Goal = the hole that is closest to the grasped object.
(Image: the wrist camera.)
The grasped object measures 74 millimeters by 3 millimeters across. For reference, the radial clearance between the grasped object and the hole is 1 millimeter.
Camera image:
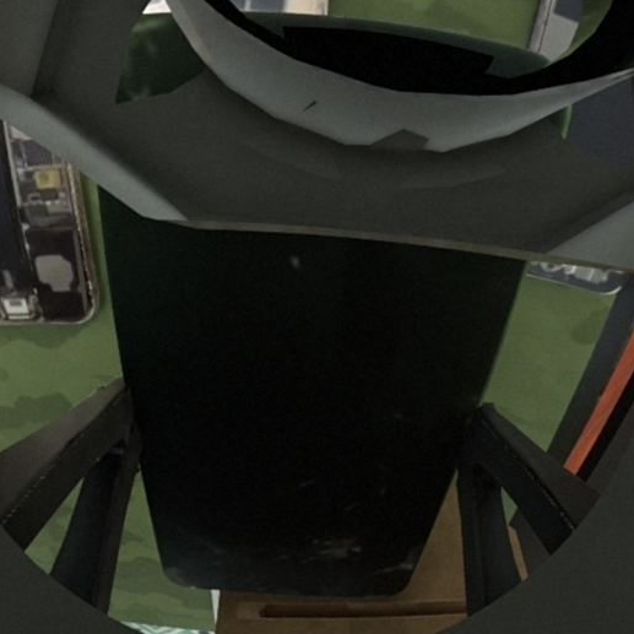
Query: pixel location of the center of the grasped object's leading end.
[284, 592]
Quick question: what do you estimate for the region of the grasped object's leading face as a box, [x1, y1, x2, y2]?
[179, 581, 390, 599]
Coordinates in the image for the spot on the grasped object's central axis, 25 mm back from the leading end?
[289, 547]
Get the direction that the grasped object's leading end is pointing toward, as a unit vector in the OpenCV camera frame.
[-0.06, 0.71, 0.70]
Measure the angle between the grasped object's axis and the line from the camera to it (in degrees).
30
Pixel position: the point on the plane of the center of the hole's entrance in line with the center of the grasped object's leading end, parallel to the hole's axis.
[285, 596]
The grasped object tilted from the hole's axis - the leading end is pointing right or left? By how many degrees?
5° left
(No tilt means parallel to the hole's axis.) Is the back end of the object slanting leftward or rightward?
It slants rightward.
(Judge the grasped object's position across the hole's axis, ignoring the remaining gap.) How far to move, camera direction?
2.6 mm toward the camera.
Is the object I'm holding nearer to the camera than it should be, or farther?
It's farther than it should be.
